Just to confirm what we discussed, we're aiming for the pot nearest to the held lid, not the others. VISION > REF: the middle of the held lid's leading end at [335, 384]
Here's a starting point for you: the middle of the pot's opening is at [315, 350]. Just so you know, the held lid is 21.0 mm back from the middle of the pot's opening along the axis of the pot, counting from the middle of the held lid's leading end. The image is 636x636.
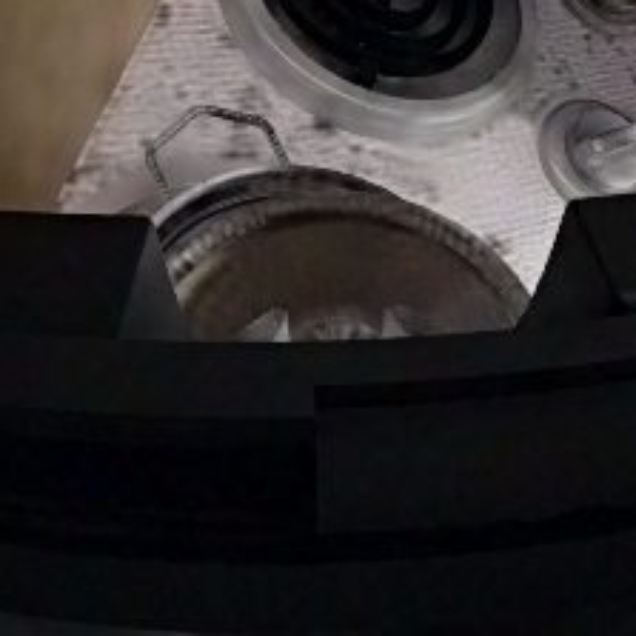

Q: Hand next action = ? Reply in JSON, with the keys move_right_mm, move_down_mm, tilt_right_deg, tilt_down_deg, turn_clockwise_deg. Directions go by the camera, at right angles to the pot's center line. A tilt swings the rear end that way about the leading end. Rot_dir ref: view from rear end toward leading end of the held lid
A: {"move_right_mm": 1.7, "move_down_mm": -13.3, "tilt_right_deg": 16, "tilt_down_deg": 2, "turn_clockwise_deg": 0}
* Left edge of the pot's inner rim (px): [106, 327]
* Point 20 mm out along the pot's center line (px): [341, 327]
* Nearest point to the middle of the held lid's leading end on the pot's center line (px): [342, 326]
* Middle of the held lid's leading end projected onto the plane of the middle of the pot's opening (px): [308, 403]
